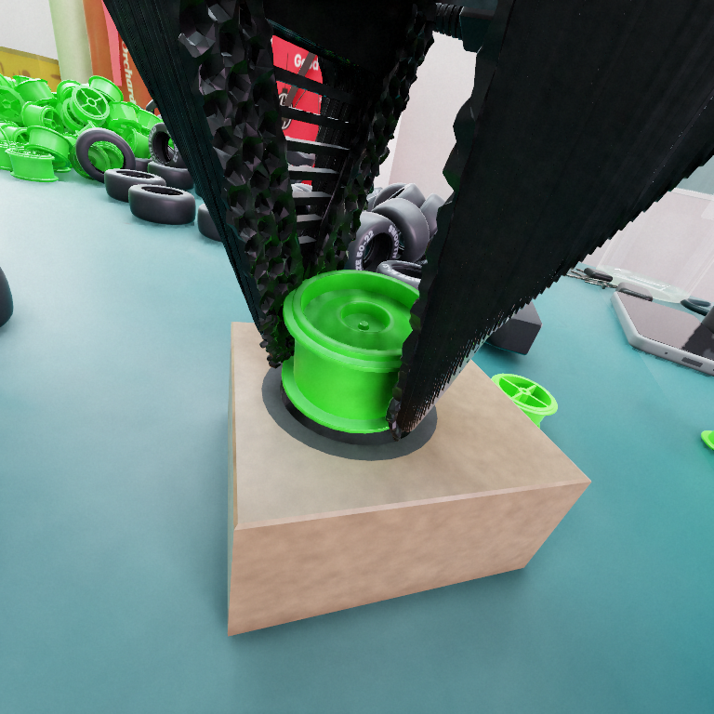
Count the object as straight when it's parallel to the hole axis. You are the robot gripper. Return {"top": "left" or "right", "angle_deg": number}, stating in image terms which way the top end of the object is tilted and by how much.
{"top": "left", "angle_deg": 1.6}

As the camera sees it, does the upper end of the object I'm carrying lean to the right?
No

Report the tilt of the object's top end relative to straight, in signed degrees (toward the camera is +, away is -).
+11.0°

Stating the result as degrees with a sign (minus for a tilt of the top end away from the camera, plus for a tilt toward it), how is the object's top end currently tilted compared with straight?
+11.0°

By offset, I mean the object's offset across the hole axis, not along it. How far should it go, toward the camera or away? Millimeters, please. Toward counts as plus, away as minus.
-0.7 mm

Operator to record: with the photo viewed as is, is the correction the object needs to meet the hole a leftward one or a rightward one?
Rightward
